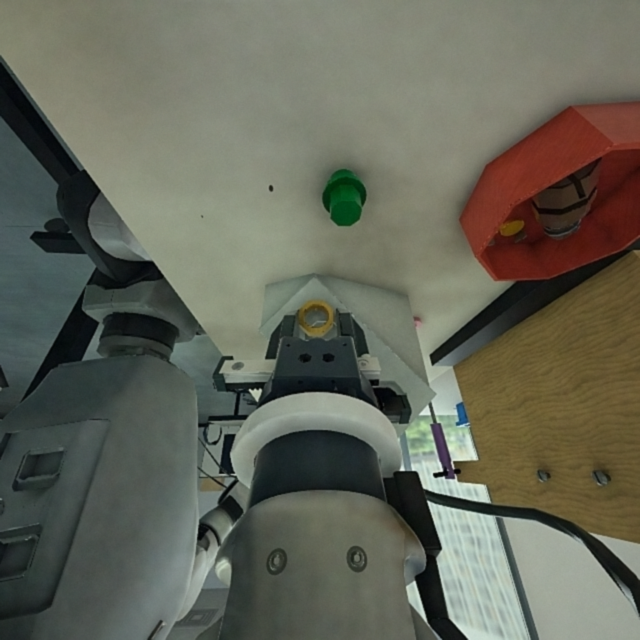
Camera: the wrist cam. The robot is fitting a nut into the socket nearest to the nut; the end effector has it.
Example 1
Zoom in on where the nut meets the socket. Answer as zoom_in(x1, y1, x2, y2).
zoom_in(260, 280, 380, 400)
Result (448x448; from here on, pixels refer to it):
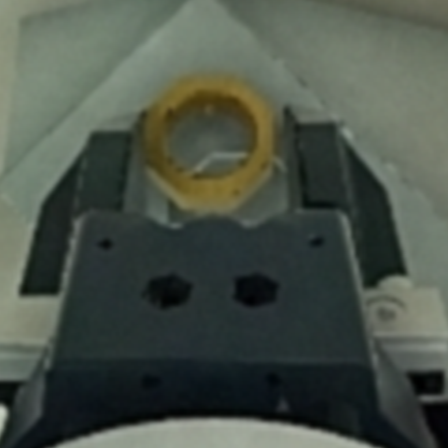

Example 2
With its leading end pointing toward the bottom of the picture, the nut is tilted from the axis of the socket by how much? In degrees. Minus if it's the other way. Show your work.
Leading end at [209, 152]
10 mm back along its center line: [208, 133]
If it were straight, that would be at [209, 144]
The difference has a component of 11.4 px toward the top of the picture
At about 4.73 px/mm, that's 11.4 / 4.73 = 2.4 mm
Its tail end leans asin(2.4 / 10) = 14° that way, so its leading end points toward the bottom of the picture
Final answer: +14

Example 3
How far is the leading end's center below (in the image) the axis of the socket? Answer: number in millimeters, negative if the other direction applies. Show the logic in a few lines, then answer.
Leading end at [209, 152], socket at [242, 227]
Gap along the axis ≈ 4.7 mm
Pushed straight in, it lands at [209, 155]
Its miss has a component of 72.0 px toward the top of the picture
Scale that way ≈ 4.47 px/mm
Offset = 72.0 / 4.47 = 16.1 mm
Final answer: -16.1

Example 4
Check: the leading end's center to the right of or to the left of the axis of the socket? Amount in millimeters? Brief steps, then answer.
Leading end at [209, 152], socket at [242, 227]
Gap along the axis ≈ 4.7 mm
Pushed straight in, it lands at [209, 155]
Its miss has a component of 33.0 px left
Scale that way ≈ 4.49 px/mm
Offset = 33.0 / 4.49 = 7.3 mm
Final answer: 7.3 mm left
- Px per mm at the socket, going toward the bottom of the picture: 4.5
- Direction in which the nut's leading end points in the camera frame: [0.01, 0.39, 0.92]
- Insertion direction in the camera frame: [-0.02, 0.15, 0.99]
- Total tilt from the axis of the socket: 14 deg
